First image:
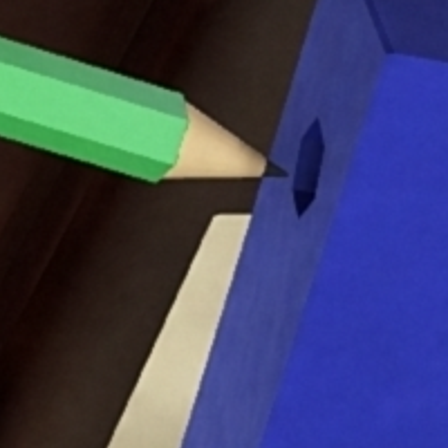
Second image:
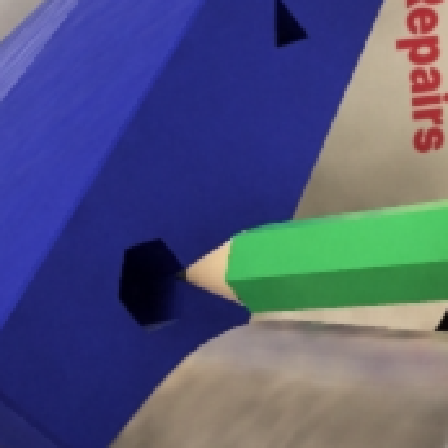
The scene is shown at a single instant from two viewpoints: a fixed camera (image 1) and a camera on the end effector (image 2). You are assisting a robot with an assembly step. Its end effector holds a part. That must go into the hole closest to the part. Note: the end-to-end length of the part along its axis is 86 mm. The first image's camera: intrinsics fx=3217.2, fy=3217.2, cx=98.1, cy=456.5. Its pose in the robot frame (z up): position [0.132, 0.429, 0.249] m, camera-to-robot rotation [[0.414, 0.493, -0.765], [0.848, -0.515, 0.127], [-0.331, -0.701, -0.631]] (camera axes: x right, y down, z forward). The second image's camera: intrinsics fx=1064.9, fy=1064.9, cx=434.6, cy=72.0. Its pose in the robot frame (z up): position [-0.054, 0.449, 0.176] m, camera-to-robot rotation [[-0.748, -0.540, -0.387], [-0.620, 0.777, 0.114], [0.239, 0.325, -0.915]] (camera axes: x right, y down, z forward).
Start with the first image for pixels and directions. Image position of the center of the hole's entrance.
(308, 167)
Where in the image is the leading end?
(287, 175)
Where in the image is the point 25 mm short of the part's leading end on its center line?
(20, 93)
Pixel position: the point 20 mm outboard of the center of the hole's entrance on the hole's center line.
(82, 130)
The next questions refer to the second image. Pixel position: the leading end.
(177, 276)
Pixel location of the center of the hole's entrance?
(153, 284)
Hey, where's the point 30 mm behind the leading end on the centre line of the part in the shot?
(424, 251)
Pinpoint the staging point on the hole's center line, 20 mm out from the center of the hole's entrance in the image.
(324, 245)
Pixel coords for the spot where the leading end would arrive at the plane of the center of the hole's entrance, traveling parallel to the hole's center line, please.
(167, 278)
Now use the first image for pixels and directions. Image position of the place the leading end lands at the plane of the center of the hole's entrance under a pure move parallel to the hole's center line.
(301, 177)
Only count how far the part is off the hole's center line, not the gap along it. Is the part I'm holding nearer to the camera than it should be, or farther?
It's farther than it should be.
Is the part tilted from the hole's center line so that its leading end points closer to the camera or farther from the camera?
farther
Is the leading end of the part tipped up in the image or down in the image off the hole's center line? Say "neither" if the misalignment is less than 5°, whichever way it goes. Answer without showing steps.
down
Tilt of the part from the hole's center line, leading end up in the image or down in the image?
down
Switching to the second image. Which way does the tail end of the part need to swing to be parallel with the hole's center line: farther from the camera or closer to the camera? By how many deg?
farther, 8°
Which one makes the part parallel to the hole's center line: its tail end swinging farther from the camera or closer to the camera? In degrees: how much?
farther, 8°
